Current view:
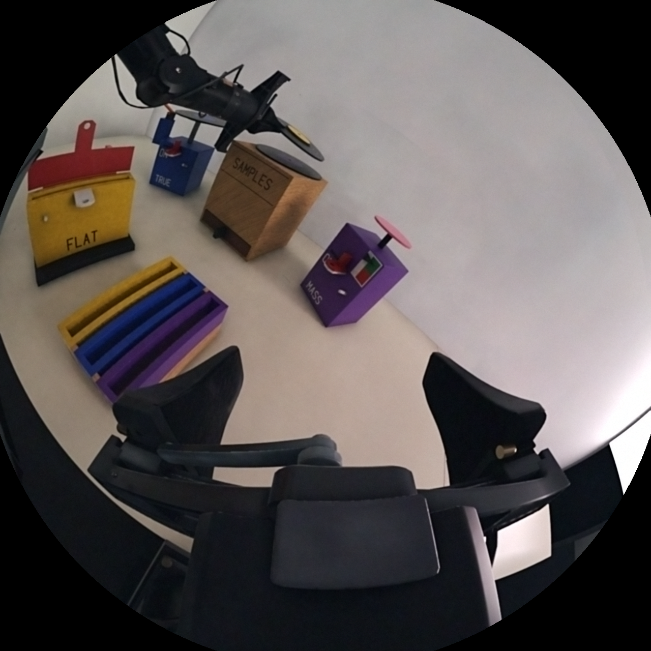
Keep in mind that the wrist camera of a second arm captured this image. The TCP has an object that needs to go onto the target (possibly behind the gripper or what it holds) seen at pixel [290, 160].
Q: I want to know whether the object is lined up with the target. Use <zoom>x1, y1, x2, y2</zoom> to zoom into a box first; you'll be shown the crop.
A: <zoom>220, 60, 390, 230</zoom>
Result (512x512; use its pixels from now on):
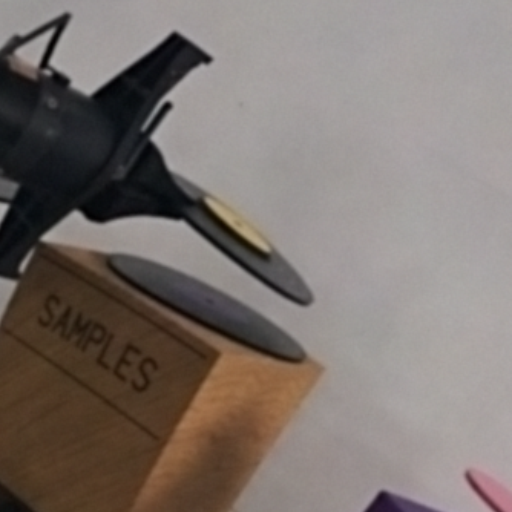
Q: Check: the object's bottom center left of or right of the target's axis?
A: left
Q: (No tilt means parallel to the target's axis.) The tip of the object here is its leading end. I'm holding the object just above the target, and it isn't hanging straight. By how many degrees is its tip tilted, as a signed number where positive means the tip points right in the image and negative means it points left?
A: -12°
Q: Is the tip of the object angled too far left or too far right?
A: Too far left
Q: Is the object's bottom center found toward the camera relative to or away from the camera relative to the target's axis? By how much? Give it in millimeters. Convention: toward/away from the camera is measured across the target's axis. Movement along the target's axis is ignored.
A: Can't tell exactly from this view: probably between 6.0 mm away and 34.0 mm away. I'd look again from closer, or from another side.
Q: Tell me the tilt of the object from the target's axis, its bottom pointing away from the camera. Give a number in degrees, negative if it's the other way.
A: 5
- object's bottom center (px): (228, 233)
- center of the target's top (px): (210, 301)
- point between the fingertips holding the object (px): (180, 202)
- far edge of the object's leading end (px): (239, 223)
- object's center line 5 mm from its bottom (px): (233, 228)
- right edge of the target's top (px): (307, 354)
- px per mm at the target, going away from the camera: 0.2
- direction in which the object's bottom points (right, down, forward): [-0.71, 0.43, 0.55]
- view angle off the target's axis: 81°
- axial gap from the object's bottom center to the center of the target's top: 46.2 mm
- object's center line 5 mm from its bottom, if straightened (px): (232, 227)
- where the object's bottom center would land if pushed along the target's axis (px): (192, 289)
